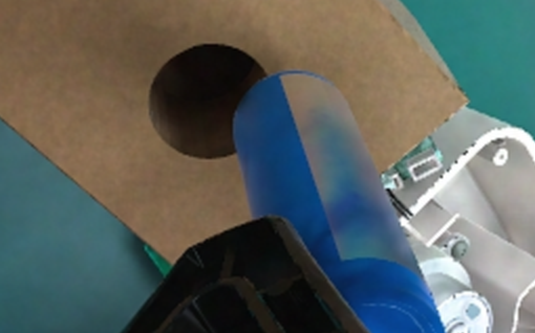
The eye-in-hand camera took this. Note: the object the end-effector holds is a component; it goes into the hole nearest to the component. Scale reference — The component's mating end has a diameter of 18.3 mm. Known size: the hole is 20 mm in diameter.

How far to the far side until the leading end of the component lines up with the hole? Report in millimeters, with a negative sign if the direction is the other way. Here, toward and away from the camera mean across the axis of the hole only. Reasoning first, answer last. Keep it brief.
Leading end at (290, 123), hole at (211, 102)
Gap along the axis ≈ 9.0 mm
Pushed straight in, it lands at (283, 99)
Its miss has a component of 15.5 px to the far side
Scale that way ≈ 5.7 px/mm
Offset = 15.5 / 5.7 = 2.7 mm
So: -2.7

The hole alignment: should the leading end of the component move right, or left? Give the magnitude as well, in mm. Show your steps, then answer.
Leading end at (290, 123), hole at (211, 102)
Gap along the axis ≈ 9.0 mm
Pushed straight in, it lands at (283, 99)
Its miss has a component of 70.2 px right
Scale that way ≈ 6.25 px/mm
Offset = 70.2 / 6.25 = 11.2 mm
So: 11.2 mm left

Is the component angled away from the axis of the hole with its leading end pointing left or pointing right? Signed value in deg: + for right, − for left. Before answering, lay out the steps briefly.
Leading end at (290, 123)
50 mm back along its center line: (347, 295)
If it were straight, that would be at (349, 297)
The difference has a component of 1.5 px left
At about 8.41 px/mm, that's 1.5 / 8.41 = 0.2 mm
Its back end leans asin(0.2 / 50) = 0° that way
So: 0
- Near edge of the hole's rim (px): (195, 46)
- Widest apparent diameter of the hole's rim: 125 px
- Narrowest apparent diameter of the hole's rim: 114 px
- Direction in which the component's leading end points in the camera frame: [-0.15, -0.46, 0.88]
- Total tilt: 1°
